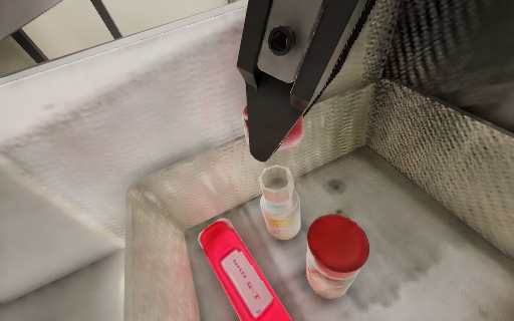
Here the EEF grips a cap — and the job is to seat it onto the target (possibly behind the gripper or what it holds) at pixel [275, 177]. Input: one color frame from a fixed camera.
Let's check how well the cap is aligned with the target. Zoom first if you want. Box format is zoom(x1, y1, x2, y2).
zoom(210, 70, 350, 210)
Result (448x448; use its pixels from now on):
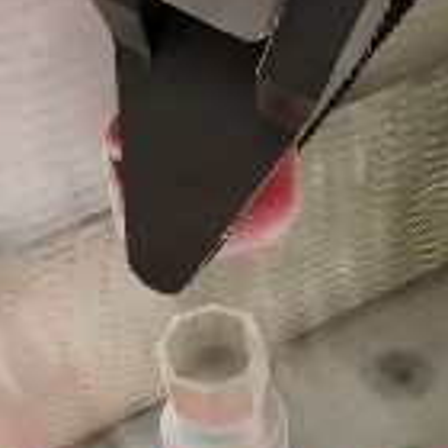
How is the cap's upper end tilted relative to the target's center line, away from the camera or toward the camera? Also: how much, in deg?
Away, 16°
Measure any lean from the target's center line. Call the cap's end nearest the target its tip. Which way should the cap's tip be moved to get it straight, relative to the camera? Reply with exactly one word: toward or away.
away
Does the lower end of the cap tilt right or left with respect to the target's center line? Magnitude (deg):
Left, 4°
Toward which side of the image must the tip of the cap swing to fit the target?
Right
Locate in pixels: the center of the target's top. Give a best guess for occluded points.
(210, 345)
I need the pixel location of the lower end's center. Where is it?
(204, 215)
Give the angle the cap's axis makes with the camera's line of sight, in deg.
63°
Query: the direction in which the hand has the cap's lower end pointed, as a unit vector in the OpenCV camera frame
[0.11, 0.84, 0.54]
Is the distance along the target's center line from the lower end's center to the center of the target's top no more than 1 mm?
No
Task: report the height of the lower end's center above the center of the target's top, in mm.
28 mm
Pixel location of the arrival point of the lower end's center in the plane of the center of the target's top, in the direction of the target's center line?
(223, 348)
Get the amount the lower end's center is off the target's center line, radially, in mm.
2 mm
